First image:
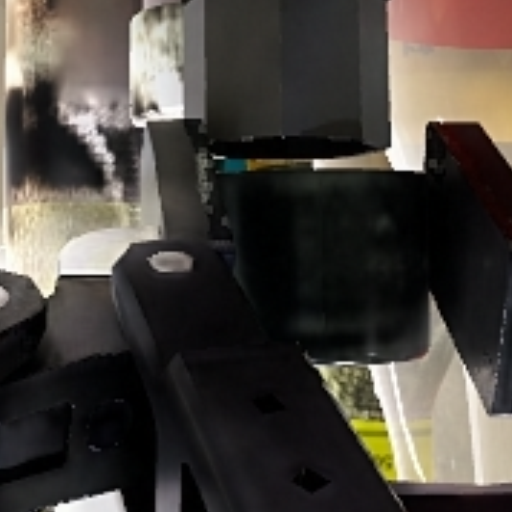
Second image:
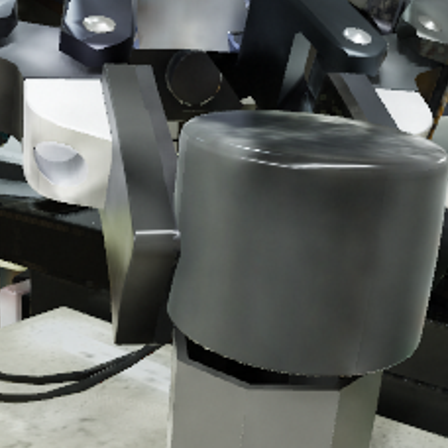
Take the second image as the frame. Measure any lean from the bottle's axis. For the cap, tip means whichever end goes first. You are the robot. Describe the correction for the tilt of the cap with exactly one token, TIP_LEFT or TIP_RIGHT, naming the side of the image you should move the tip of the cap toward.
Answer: TIP_RIGHT
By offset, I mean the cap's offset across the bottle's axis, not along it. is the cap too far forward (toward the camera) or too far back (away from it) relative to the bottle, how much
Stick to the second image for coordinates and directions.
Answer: too far back, 1.6 mm
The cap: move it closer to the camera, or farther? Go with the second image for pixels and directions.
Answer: Closer
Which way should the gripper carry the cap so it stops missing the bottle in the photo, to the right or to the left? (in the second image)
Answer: It should carry it to the left.
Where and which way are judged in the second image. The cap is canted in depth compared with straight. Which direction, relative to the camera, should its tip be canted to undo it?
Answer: Toward the camera
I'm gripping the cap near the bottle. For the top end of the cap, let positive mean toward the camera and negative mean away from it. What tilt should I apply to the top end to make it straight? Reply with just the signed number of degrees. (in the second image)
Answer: -3
